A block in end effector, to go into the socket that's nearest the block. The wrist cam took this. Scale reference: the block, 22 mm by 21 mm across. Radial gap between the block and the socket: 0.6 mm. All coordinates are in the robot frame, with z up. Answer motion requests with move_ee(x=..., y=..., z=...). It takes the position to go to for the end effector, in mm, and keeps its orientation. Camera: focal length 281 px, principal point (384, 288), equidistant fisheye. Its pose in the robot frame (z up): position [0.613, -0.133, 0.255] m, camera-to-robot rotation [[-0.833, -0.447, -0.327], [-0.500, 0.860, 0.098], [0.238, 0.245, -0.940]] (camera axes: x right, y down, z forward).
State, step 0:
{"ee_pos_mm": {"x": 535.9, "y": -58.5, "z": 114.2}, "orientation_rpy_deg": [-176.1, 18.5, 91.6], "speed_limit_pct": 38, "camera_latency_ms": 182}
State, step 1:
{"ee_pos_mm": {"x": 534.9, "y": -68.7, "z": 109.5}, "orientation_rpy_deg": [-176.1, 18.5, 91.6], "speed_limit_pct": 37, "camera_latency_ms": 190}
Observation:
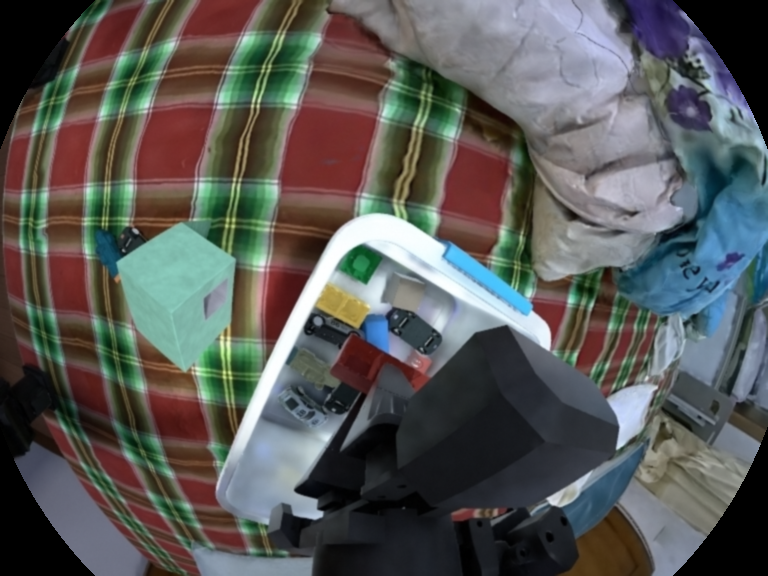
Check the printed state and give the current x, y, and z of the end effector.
{"x": 534.9, "y": -68.7, "z": 109.5}
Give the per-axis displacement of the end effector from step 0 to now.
{"x": -1.0, "y": -10.2, "z": -4.7}
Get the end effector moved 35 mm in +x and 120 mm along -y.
move_ee(x=569.9, y=-188.7, z=109.5)
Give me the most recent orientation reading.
[-176.1, 18.5, 91.6]
